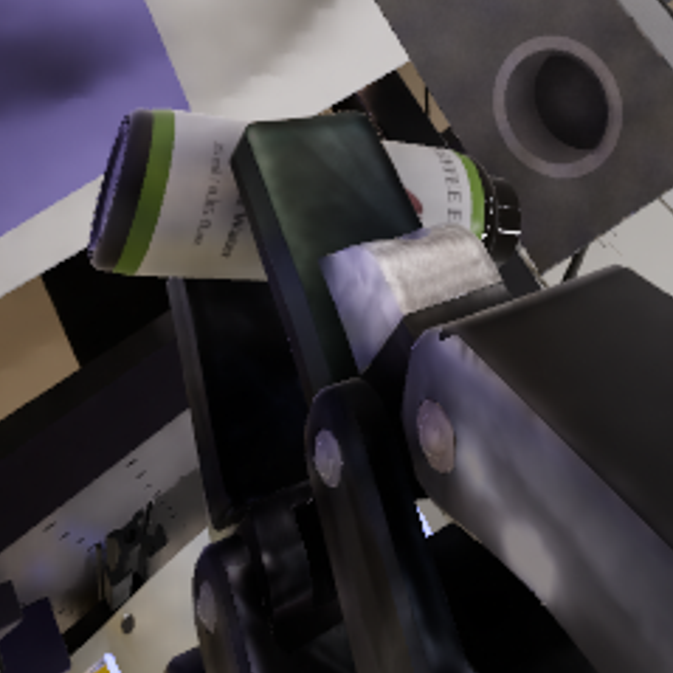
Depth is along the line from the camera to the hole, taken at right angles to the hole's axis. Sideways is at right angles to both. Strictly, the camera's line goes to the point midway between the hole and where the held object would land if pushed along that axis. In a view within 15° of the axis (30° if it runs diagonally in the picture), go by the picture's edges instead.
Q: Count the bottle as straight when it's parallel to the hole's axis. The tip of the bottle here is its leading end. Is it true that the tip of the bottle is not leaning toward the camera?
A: No

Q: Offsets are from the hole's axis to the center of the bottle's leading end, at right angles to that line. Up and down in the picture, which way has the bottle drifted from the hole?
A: Down

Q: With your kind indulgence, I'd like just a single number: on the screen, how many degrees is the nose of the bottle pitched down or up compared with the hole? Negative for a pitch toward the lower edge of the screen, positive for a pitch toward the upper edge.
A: -24.9°

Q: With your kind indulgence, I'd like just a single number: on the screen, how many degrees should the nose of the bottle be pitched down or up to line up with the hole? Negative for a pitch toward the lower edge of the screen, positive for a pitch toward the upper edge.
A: +24.9°

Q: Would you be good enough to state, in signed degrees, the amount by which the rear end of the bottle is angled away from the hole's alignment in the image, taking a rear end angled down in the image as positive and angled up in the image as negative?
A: -24.9°
